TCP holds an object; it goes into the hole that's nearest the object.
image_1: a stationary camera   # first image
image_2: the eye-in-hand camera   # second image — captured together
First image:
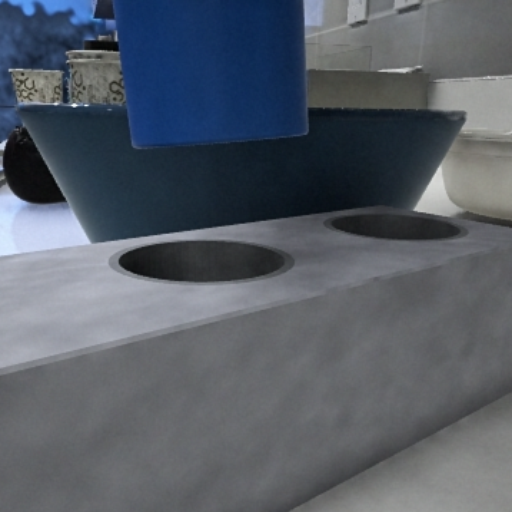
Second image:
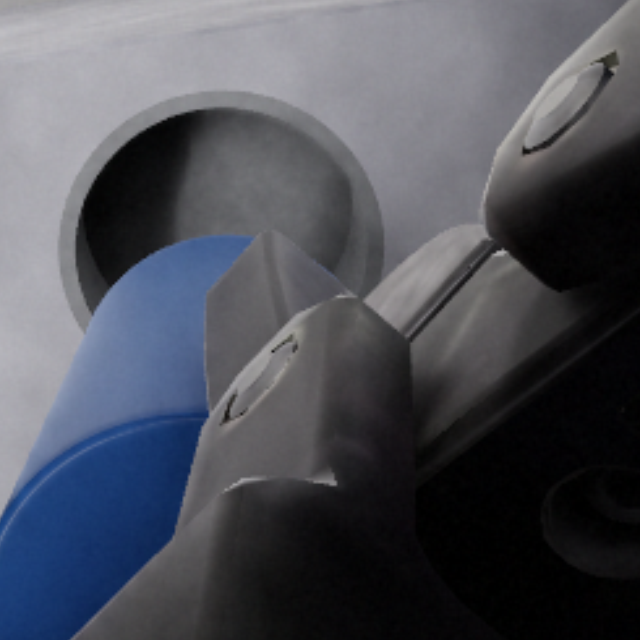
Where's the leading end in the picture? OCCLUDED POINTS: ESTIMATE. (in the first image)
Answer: (220, 141)

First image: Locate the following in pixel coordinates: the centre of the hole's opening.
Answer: (202, 258)

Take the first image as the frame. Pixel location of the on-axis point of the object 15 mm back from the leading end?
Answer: (212, 42)

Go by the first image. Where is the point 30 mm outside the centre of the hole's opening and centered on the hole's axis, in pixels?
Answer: (200, 88)

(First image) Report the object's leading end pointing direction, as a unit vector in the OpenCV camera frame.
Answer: [0.08, 0.93, 0.35]

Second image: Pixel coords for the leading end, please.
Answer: (228, 381)

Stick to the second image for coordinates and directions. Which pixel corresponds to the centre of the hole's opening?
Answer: (220, 252)

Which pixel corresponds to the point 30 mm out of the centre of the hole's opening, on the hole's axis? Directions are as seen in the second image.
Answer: (228, 342)

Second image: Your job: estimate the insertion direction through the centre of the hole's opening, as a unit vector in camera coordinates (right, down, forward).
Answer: [0.02, -0.36, 0.93]

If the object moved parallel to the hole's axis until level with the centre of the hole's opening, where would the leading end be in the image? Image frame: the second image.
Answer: (222, 312)

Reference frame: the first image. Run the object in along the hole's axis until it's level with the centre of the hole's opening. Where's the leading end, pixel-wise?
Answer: (220, 266)

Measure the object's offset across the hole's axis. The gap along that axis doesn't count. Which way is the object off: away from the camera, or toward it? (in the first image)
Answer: toward

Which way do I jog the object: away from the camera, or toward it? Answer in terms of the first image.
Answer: away

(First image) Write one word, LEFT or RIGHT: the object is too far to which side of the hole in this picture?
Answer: RIGHT

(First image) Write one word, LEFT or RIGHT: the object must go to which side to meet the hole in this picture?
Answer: LEFT

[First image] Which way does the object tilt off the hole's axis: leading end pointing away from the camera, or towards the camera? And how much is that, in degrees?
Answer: 2° towards

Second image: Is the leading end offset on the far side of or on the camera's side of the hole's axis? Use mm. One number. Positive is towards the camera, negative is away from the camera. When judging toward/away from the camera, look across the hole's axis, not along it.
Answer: -7
